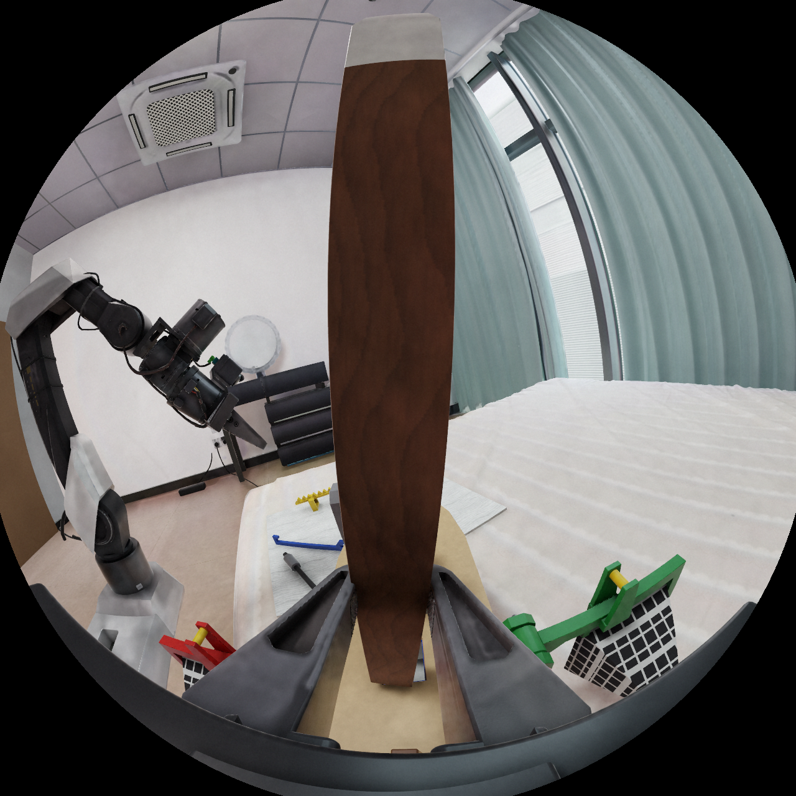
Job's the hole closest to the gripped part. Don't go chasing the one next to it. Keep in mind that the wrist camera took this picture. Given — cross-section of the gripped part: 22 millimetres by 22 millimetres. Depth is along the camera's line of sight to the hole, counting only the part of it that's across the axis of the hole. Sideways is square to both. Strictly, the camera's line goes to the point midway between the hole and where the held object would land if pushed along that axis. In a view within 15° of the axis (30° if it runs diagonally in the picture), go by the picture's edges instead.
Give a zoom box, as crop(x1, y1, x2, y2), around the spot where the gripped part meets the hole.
crop(320, 560, 490, 730)
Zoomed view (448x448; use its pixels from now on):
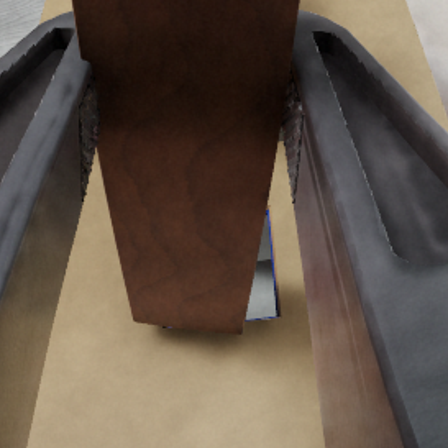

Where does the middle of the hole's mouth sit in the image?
(219, 266)

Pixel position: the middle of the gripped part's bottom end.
(194, 288)

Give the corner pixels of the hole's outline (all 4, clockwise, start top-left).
(167, 217), (269, 205), (279, 316), (163, 327)

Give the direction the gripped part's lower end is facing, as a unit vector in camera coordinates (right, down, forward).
[-0.01, 0.96, 0.29]

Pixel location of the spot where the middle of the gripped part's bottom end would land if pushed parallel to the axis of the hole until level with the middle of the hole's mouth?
(199, 295)

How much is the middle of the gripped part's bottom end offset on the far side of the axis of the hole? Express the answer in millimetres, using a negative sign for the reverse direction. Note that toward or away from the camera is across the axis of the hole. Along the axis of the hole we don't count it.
-5.4

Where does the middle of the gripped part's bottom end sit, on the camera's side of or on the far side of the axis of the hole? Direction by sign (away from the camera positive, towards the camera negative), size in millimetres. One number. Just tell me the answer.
-5.4

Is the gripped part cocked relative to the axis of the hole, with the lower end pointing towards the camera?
No

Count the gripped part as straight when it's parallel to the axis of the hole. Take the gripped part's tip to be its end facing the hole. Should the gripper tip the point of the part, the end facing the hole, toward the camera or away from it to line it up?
Toward the camera

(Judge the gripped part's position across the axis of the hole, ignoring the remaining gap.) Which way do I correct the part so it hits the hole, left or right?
right

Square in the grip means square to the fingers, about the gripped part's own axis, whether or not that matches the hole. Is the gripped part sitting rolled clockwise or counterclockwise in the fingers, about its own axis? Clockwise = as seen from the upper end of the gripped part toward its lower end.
Clockwise

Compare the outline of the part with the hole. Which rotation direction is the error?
Clockwise

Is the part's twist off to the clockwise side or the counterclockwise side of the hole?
clockwise

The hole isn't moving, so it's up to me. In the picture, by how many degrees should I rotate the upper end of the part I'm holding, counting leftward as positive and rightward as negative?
9°

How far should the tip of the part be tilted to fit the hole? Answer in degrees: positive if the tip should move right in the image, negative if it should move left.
+9°

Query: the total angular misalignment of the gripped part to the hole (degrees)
15°
